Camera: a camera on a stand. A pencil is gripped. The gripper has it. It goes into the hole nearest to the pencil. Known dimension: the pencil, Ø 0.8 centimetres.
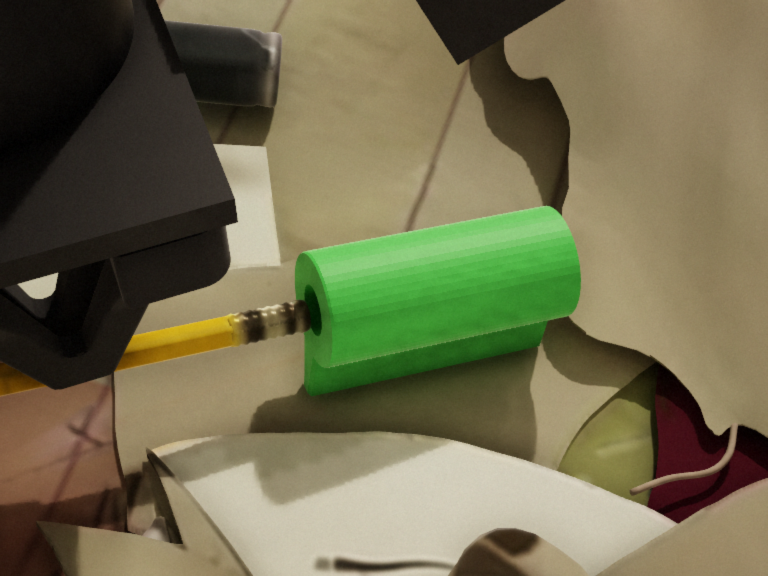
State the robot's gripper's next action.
It's lined up and straight, so guide it straight in.
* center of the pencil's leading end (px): [306, 314]
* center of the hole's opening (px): [312, 310]
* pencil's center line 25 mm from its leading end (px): [203, 336]
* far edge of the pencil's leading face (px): [302, 315]
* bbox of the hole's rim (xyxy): [304, 284, 321, 336]
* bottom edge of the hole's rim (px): [318, 336]
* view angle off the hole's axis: 75°
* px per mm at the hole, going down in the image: 4.3
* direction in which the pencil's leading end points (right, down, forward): [0.93, -0.20, 0.31]
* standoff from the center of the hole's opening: 1 mm
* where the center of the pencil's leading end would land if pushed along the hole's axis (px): [312, 313]
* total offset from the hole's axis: 2 mm
